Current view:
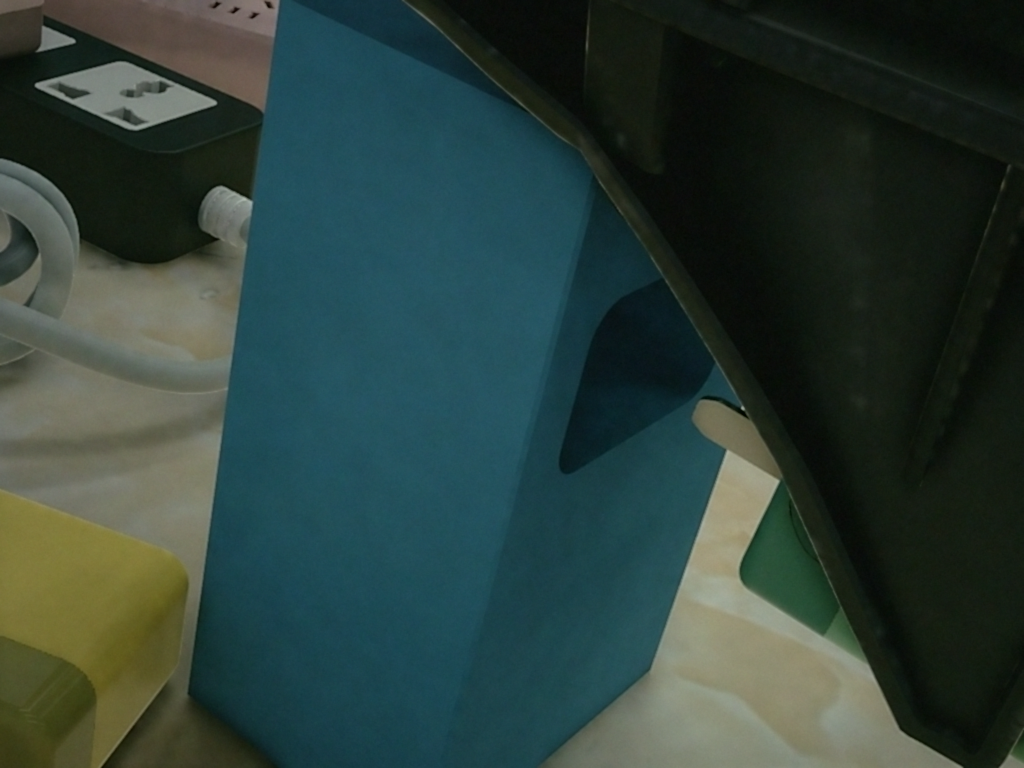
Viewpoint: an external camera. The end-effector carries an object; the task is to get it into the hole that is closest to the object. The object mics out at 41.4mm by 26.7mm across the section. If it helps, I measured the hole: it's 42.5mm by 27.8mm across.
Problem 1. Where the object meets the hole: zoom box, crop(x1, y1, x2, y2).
crop(400, 90, 850, 540)
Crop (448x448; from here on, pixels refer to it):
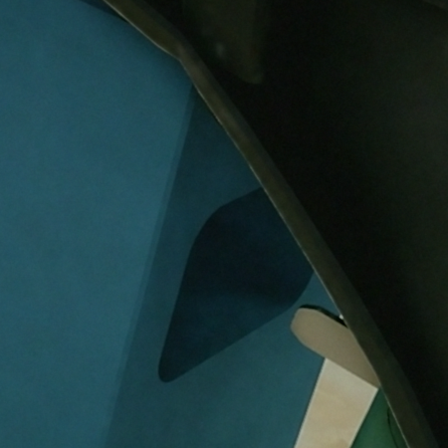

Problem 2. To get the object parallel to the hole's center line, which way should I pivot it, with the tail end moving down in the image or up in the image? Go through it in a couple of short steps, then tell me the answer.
Leading end at [316, 294]
10 mm back along its center line: [378, 331]
If it were straight, that would be at [378, 328]
The difference has a component of 2.5 px down in the image
At about 7.39 px/mm, that's 2.5 / 7.39 = 0.3 mm
Its tail end leans asin(0.3 / 10) = 2° that way, so its leading end points up in the image
Answer: Up

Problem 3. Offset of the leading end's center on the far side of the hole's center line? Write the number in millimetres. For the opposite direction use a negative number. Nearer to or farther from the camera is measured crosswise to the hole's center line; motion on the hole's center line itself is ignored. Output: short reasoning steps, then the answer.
Leading end at [316, 294], hole at [258, 262]
Gap along the axis ≈ 9.8 mm
Pushed straight in, it lands at [257, 263]
Its miss has a component of 0.1 px toward the camera
Scale that way ≈ 2.58 px/mm
Offset = 0.1 / 2.58 = 0.0 mm
Answer: 0.0

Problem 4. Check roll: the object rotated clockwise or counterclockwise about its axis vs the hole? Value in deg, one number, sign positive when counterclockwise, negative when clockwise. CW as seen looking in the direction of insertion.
6

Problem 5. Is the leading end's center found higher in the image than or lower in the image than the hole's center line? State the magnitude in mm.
Lower, 0.1 mm

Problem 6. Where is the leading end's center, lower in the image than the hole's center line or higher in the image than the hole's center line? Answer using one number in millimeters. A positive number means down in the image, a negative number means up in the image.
0.1

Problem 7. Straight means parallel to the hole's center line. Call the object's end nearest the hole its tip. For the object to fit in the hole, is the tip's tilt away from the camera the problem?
No

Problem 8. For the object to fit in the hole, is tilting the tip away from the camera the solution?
Yes

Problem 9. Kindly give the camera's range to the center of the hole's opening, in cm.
20.5 cm

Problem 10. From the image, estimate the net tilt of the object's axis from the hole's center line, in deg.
8°
